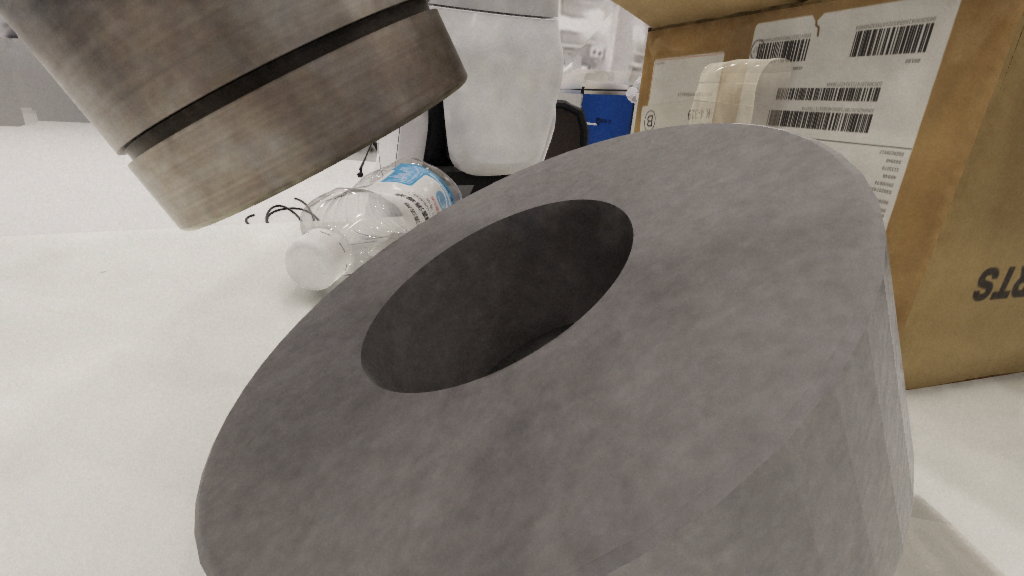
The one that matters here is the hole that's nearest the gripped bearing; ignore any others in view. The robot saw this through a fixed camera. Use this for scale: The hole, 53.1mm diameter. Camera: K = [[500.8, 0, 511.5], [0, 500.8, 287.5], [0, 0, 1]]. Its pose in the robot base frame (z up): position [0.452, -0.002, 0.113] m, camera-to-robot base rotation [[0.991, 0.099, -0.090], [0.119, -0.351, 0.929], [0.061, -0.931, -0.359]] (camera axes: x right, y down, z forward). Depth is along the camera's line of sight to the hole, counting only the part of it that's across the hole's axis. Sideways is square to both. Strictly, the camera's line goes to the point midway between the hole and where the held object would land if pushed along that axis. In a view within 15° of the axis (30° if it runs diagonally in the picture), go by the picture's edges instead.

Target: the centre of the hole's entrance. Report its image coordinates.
(489, 280)
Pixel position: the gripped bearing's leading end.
(331, 149)
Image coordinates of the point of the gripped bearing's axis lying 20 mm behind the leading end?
(255, 27)
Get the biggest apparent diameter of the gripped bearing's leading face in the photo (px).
325 px
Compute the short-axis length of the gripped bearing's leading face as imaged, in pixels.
25 px
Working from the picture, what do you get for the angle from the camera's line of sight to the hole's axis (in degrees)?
65°
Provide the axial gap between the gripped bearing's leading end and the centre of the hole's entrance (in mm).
31.2 mm
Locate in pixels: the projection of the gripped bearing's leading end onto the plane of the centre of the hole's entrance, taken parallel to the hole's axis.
(427, 292)
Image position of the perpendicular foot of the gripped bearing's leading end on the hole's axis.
(394, 119)
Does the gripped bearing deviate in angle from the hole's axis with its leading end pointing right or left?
Left
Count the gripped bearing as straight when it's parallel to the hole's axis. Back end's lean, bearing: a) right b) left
a
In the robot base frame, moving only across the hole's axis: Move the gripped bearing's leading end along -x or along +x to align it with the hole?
+x
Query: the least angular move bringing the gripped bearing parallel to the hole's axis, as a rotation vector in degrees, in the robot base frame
[1, -2, 0]
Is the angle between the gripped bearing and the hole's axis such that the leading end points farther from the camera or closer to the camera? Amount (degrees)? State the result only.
0°
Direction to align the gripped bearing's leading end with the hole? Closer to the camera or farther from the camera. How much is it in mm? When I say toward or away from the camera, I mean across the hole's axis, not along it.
Closer, 10.4 mm
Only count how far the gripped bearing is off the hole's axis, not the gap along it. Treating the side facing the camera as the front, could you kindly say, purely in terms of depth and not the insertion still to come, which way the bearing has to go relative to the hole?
Toward the front
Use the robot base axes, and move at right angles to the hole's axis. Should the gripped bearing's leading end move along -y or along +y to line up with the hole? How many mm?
-y, 5.4 mm
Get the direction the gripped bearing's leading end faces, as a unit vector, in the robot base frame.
[0.45, 0.18, -0.87]
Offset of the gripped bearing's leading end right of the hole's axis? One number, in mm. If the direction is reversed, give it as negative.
-10.9
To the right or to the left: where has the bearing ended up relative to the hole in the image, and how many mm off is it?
To the left, 10.9 mm
